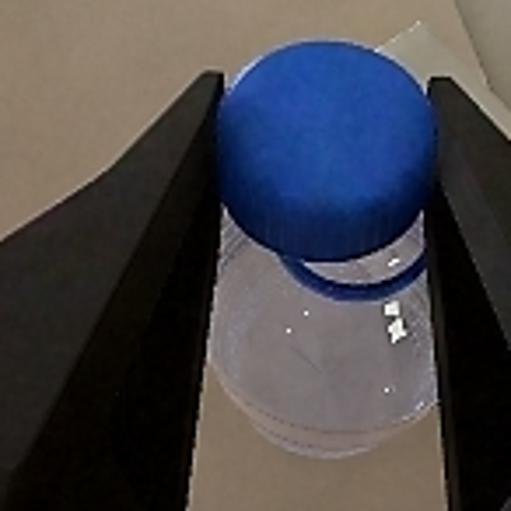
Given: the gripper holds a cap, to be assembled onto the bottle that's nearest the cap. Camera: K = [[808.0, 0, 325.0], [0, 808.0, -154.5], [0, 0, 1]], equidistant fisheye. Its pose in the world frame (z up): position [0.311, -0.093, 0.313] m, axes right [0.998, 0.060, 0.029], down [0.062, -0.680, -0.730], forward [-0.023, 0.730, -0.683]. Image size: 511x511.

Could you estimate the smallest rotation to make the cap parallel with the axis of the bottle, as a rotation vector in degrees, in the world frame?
[9, 1, 0]
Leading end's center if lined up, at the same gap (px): (368, 149)
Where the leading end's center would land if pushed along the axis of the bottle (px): (321, 209)
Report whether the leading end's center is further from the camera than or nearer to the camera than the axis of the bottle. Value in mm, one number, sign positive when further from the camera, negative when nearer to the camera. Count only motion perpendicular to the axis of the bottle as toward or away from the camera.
-4.3
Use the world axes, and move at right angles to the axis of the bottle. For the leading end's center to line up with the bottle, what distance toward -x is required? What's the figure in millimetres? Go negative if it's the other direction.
-6.1
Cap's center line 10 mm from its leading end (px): (325, 130)
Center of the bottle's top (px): (361, 189)
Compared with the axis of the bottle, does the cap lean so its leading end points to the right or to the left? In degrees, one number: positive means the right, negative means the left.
+1
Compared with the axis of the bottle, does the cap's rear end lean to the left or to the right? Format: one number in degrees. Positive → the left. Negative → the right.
+1
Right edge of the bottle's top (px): (442, 197)
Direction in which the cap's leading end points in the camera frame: [-0.03, 0.83, 0.56]
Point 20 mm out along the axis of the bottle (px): (370, 134)
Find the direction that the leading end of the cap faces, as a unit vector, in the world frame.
[0.01, -0.15, -0.99]
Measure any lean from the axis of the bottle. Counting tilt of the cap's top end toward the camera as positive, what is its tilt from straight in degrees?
-9°
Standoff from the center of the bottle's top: 15.1 mm
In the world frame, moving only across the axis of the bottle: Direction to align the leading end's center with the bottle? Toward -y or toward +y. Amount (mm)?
+y, 3.9 mm
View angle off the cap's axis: 33°
